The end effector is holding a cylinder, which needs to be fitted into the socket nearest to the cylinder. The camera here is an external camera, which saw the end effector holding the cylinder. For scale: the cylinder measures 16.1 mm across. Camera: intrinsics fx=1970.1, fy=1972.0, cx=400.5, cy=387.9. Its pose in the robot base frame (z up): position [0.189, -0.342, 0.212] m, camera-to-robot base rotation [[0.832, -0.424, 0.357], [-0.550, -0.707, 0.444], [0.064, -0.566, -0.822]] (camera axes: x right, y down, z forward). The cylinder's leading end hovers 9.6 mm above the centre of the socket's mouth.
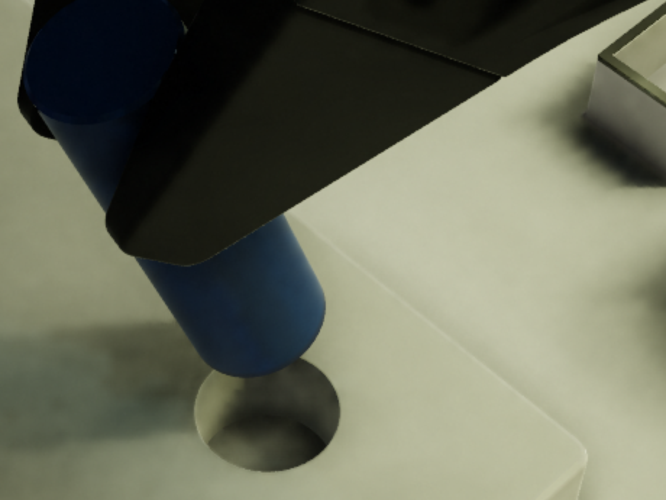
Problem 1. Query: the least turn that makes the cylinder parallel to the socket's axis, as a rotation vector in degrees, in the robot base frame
[6, 17, 0]

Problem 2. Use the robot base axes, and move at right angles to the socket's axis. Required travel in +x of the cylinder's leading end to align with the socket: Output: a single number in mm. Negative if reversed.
-2

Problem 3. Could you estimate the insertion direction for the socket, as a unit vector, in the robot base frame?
[0.00, 0.00, -1.00]

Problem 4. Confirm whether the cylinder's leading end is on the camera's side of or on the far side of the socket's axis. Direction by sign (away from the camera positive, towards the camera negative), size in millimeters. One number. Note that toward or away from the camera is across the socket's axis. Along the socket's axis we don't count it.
+6

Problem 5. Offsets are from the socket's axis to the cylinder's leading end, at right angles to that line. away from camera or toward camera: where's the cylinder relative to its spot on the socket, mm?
away from camera, 6 mm

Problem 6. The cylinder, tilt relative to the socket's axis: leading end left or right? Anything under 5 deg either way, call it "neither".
Right

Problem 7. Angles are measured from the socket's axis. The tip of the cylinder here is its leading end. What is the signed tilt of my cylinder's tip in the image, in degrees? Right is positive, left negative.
18°

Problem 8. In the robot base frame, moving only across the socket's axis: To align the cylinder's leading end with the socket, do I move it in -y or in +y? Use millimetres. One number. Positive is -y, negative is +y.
+6

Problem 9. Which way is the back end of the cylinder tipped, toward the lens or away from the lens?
Toward the lens

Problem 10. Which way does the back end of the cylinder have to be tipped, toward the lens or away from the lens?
Away from the lens
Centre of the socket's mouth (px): (267, 409)
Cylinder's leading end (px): (259, 318)
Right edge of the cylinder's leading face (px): (326, 308)
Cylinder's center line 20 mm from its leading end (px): (202, 222)
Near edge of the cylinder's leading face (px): (260, 378)
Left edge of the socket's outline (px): (194, 408)
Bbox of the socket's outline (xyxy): [195, 351, 338, 470]
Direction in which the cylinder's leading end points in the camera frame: [0.24, 0.48, 0.84]
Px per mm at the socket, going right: 8.6
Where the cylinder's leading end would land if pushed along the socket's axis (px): (258, 366)
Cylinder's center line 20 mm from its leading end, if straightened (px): (260, 206)
